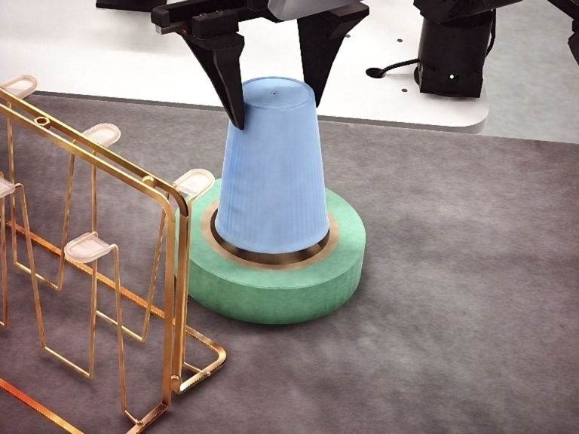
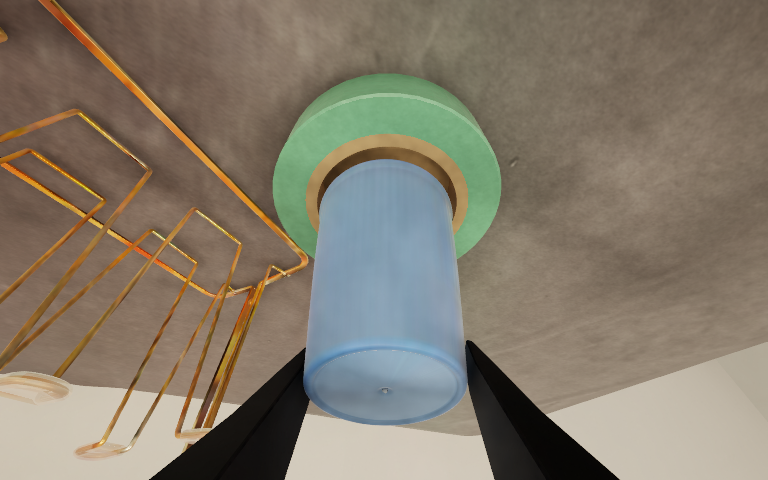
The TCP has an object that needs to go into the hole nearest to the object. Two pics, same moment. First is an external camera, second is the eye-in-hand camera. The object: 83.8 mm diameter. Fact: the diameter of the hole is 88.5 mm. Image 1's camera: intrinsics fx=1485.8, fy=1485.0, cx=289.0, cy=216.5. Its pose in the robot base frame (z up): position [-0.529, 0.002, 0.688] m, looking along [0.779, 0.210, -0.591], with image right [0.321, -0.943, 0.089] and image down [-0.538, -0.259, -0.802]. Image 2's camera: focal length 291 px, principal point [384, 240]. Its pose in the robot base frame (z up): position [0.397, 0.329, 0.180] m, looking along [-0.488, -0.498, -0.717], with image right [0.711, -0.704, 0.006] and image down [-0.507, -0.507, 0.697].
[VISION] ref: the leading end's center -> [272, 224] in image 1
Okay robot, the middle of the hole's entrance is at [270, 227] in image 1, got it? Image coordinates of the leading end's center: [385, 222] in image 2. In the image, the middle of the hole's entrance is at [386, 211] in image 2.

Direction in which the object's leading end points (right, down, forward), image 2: [0.01, -0.60, 0.80]
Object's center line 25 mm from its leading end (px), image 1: [272, 194]
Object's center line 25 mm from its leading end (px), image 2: [385, 246]
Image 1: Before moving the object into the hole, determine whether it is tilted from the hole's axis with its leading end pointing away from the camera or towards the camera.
Towards
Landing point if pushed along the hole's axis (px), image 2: [385, 216]
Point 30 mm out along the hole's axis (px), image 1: [273, 194]
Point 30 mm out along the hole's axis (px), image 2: [387, 244]
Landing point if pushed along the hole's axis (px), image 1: [271, 230]
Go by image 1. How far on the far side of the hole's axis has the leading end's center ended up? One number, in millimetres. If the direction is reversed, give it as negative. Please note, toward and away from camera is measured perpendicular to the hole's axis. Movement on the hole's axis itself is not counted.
-3.9
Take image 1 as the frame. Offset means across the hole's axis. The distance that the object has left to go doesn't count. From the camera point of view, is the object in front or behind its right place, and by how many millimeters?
In front, 3.9 mm
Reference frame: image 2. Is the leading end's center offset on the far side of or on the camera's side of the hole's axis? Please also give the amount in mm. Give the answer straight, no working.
4.0 mm to the far side
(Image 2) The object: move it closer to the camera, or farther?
Closer
